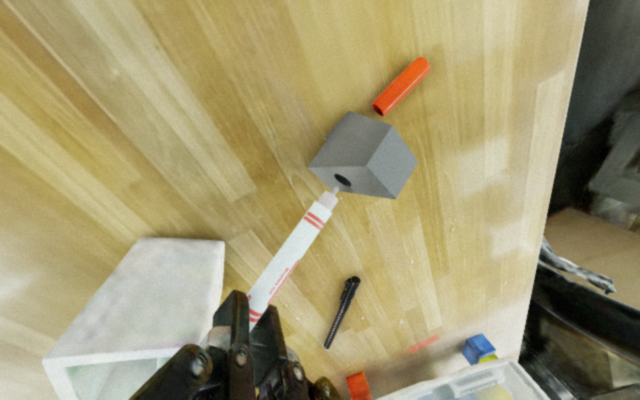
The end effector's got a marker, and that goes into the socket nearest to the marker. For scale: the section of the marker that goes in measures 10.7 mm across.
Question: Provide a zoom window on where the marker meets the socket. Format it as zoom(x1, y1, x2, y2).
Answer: zoom(280, 150, 380, 250)
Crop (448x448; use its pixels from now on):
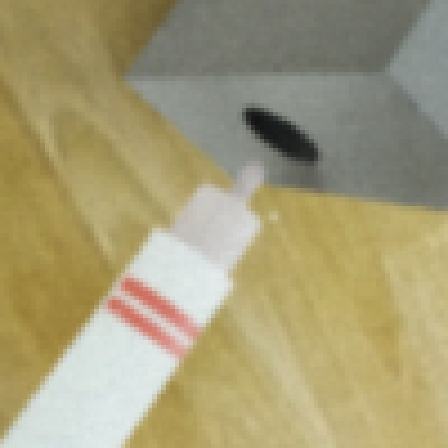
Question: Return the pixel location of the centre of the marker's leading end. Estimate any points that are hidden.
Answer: (260, 163)
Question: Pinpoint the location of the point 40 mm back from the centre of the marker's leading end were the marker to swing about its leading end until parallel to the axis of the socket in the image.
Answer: (109, 388)
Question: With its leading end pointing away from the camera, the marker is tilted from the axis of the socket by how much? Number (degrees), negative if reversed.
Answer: -3
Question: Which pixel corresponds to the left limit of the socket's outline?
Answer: (243, 111)
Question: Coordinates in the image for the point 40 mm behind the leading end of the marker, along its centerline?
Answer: (104, 384)
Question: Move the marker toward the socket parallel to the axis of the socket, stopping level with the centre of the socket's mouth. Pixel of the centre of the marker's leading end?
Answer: (276, 140)
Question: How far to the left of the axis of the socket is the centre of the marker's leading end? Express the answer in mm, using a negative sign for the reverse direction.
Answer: 0
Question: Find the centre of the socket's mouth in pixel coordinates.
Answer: (281, 136)
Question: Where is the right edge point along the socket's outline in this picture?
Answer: (319, 161)
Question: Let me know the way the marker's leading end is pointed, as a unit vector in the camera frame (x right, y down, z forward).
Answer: [0.58, -0.80, 0.15]
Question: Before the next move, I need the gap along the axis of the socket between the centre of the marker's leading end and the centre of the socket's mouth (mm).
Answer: 4 mm
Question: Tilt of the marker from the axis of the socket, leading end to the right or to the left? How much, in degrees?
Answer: Right, 1 degree
